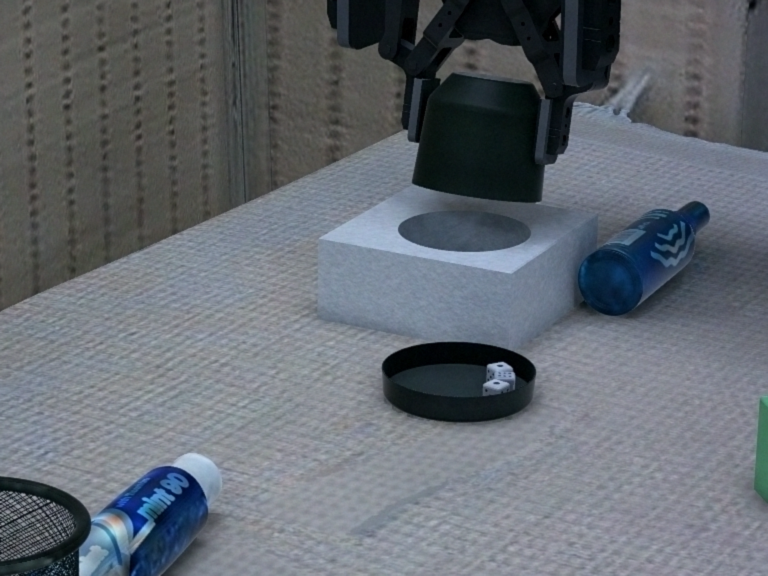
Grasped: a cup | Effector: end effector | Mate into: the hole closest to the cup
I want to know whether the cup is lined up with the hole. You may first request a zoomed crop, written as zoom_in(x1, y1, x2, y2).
zoom_in(310, 30, 570, 290)
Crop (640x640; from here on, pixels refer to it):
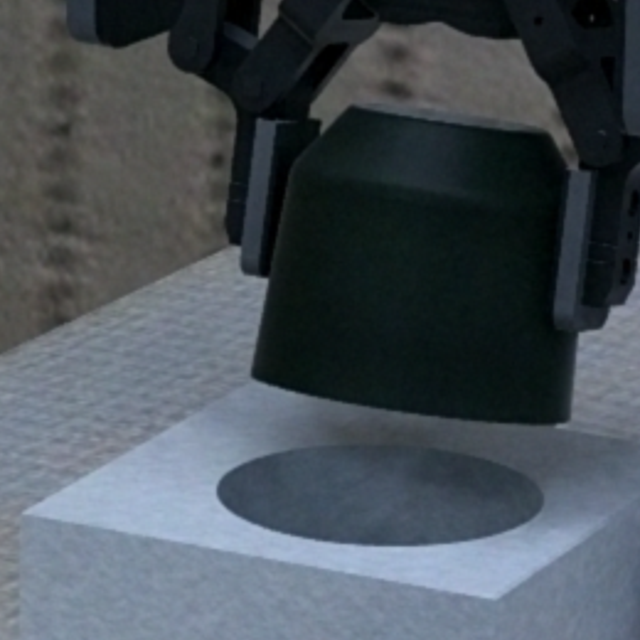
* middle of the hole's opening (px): [380, 494]
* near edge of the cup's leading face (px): [413, 414]
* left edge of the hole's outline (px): [216, 488]
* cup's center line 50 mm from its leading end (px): [440, 186]
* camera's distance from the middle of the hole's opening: 156.1 cm
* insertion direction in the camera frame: [-0.02, 0.94, 0.33]
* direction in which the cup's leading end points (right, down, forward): [-0.14, 0.98, 0.14]
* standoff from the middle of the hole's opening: 23.7 mm
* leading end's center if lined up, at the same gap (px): [383, 398]
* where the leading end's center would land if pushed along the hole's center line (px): [407, 493]
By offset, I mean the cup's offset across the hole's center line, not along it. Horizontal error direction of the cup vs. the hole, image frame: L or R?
R
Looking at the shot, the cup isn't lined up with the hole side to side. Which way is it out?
Right
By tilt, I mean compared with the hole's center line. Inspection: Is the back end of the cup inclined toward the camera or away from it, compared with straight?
The back end is inclined 11° away from the camera.
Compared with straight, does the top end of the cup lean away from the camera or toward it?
away
